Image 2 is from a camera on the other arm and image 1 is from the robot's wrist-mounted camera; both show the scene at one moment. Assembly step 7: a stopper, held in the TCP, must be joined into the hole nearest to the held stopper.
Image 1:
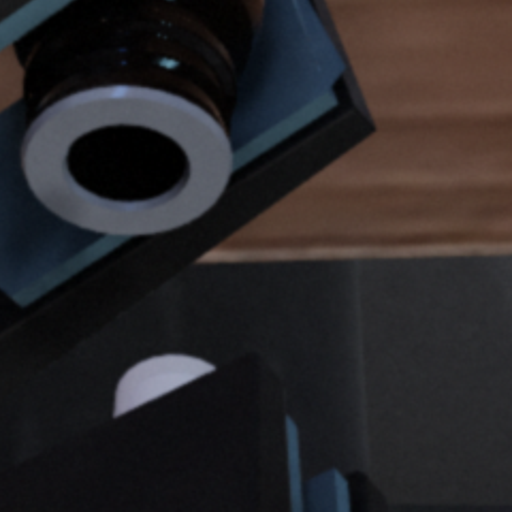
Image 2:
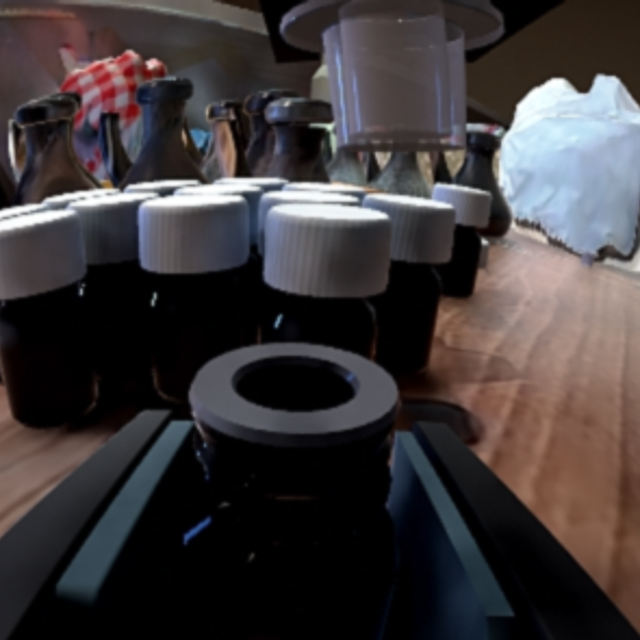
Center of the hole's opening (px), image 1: (125, 168)
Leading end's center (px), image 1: (174, 396)
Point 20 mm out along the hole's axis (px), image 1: (118, 344)
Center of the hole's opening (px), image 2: (295, 381)
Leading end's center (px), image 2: (401, 148)
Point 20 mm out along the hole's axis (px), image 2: (307, 154)
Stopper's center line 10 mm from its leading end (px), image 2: (393, 32)
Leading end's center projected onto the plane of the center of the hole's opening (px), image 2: (375, 382)
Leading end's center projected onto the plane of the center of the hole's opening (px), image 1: (177, 210)
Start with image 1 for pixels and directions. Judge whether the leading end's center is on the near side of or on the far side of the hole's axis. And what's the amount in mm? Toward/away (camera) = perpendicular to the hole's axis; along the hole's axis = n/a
Far side, 5.5 mm
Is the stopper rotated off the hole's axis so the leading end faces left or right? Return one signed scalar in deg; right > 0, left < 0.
-0.7
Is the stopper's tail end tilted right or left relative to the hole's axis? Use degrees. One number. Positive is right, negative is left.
0.7
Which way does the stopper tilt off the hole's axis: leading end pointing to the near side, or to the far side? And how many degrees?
Far side, 9.4°
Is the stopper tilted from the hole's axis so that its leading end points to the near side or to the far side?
Far side
